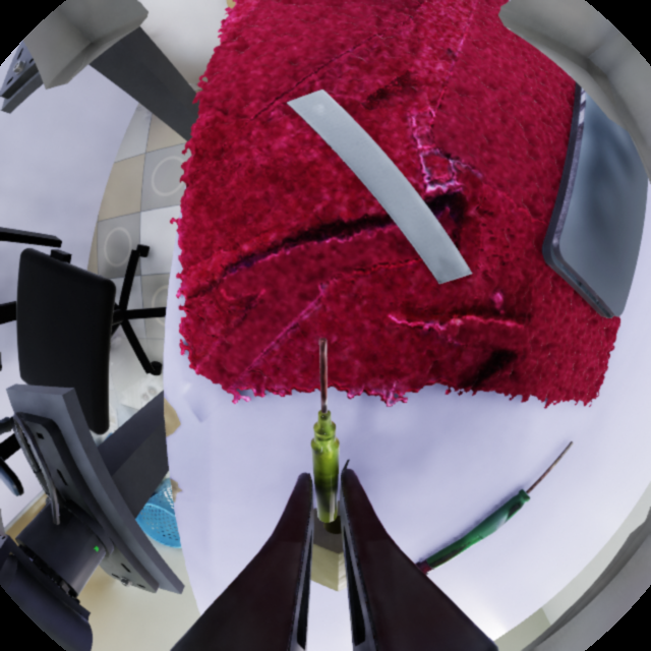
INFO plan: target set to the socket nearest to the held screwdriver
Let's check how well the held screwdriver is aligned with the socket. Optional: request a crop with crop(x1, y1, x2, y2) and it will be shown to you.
crop(250, 440, 390, 580)
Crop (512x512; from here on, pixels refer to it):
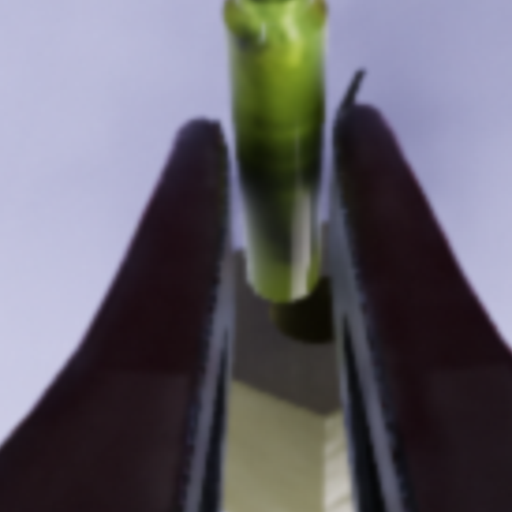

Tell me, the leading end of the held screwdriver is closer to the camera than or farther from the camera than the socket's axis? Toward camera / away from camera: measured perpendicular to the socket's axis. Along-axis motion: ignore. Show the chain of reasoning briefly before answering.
Leading end at (283, 274), socket at (318, 309)
Gap along the axis ≈ 12.7 mm
Pushed straight in, it lands at (285, 337)
Its miss has a component of 27.1 px closer to the camera
Scale that way ≈ 5.99 px/mm
Offset = 27.1 / 5.99 = 4.5 mm
=> closer

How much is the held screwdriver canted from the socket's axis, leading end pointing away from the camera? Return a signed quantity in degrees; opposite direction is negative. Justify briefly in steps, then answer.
Leading end at (283, 274)
30 mm back along its center line: (278, 128)
If it were straight, that would be at (277, 83)
The difference has a component of 40.3 px closer to the camera
At about 6.53 px/mm, that's 40.3 / 6.53 = 6.2 mm
Its back end leans asin(6.2 / 30) = 12° that way, so its leading end points farther from the camera
=> 12

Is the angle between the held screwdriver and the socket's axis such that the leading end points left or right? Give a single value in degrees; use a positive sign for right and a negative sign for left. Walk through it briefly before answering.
Leading end at (283, 274)
30 mm back along its center line: (278, 128)
If it were straight, that would be at (277, 83)
The difference has a component of 1.9 px right
At about 10.47 px/mm, that's 1.9 / 10.47 = 0.2 mm
Its back end leans asin(0.2 / 30) = 0° that way
=> 0

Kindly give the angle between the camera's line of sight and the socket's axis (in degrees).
38 degrees

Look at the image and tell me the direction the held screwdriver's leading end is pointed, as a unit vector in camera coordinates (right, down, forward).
[0.02, 0.92, 0.40]
